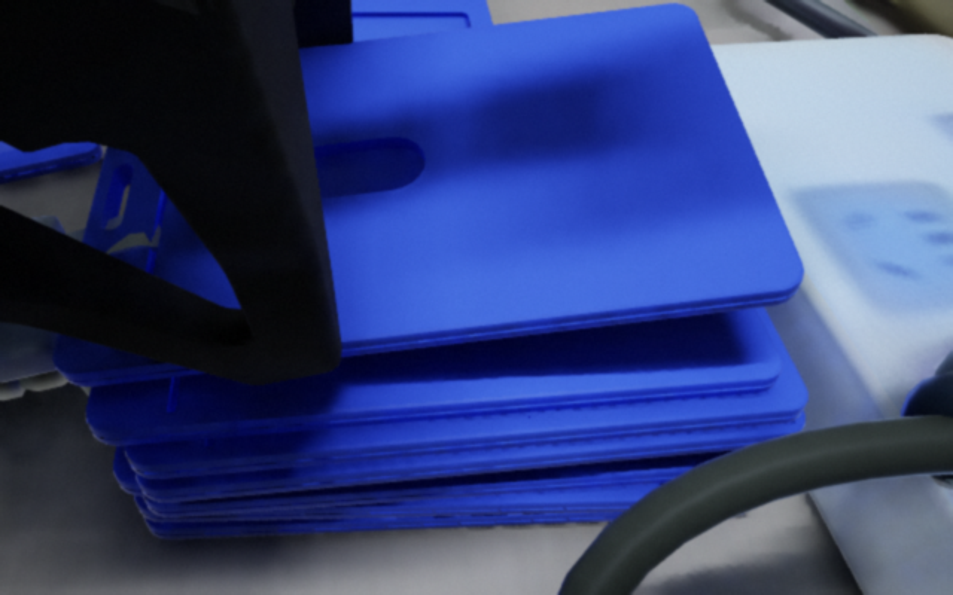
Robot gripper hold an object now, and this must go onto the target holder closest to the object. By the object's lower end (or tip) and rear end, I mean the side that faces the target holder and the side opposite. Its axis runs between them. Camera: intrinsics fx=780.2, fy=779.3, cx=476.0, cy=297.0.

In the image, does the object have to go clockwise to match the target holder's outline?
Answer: No.
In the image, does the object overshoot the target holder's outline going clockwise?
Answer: Yes.
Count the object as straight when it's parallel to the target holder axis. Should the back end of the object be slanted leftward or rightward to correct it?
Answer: It should be slanted rightward.
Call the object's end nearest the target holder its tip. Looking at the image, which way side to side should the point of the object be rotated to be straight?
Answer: Left
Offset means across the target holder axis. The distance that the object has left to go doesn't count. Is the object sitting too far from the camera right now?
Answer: Yes
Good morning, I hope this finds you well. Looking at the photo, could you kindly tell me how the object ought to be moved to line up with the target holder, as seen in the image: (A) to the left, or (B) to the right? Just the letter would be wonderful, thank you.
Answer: B
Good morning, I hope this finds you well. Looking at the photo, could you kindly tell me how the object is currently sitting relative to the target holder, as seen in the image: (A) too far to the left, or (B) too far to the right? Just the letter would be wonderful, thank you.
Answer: A
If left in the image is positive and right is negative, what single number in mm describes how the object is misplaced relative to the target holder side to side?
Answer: +3 mm
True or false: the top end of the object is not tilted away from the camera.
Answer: True
